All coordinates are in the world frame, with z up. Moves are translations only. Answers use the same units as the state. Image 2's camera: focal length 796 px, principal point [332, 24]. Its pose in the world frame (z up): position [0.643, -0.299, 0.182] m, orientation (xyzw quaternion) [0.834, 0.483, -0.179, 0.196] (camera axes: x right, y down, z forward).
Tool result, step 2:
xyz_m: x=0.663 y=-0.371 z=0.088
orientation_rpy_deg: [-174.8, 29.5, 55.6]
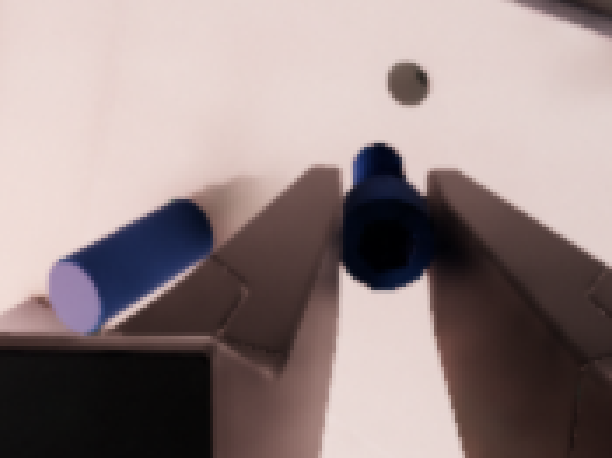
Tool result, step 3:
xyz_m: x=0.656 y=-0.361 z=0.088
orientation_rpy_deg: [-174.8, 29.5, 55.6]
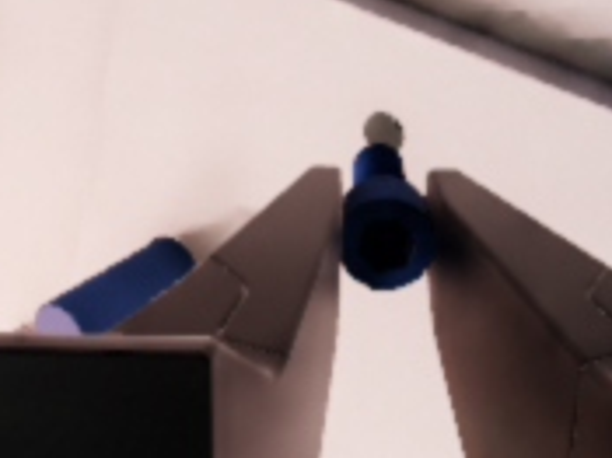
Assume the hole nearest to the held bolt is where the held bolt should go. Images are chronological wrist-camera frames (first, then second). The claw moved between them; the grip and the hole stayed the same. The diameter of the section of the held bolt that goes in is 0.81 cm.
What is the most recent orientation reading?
[-174.8, 29.5, 55.6]
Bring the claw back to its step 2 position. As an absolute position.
x=0.663 y=-0.371 z=0.088
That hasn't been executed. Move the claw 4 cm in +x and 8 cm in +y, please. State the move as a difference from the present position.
x=0.040 y=0.080 z=0.000
